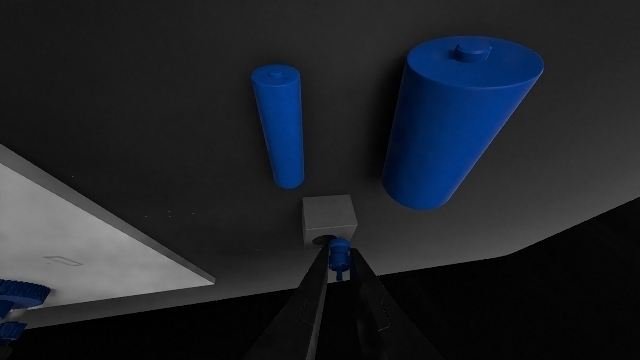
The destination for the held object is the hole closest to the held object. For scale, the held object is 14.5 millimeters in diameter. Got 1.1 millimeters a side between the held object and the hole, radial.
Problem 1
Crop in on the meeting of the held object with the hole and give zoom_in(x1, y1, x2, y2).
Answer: zoom_in(270, 200, 370, 300)
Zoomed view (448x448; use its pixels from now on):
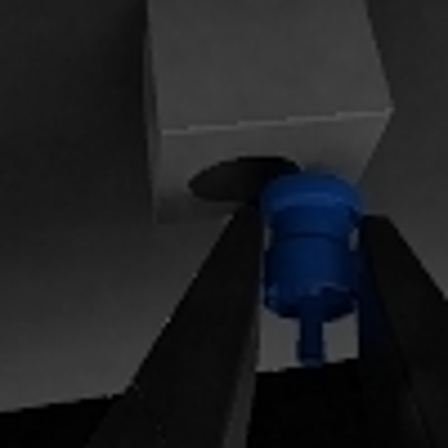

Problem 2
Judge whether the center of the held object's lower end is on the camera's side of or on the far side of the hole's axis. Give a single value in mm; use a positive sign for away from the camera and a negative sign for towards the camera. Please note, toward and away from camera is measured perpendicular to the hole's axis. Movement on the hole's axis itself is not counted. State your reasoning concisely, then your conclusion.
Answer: Leading end at [310, 197], hole at [244, 179]
Gap along the axis ≈ 4.3 mm
Pushed straight in, it lands at [305, 168]
Its miss has a component of 0.3 px towards the camera
Scale that way ≈ 2.61 px/mm
Offset = 0.3 / 2.61 = 0.1 mm
Answer: -0.1

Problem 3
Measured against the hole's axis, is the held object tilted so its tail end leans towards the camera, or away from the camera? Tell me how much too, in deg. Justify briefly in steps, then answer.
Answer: If it were straight, the held object would be seen about 70° from end-on
It's seen about 63° from end-on
Its tail end leans 70 - 63 = 7° towards the camera, so its leading end points away from the camera
Answer: 7° towards

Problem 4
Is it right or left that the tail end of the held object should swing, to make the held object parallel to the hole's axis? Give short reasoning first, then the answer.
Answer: Leading end at [310, 197]
20 mm back along its center line: [310, 343]
If it were straight, that would be at [340, 347]
The difference has a component of 29.3 px left
At about 7.78 px/mm, that's 29.3 / 7.78 = 3.8 mm
Its tail end leans asin(3.8 / 20) = 11° that way, so its leading end points right
Answer: Right
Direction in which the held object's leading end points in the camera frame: [0.07, -0.70, 0.71]
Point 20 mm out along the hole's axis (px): [266, 324]
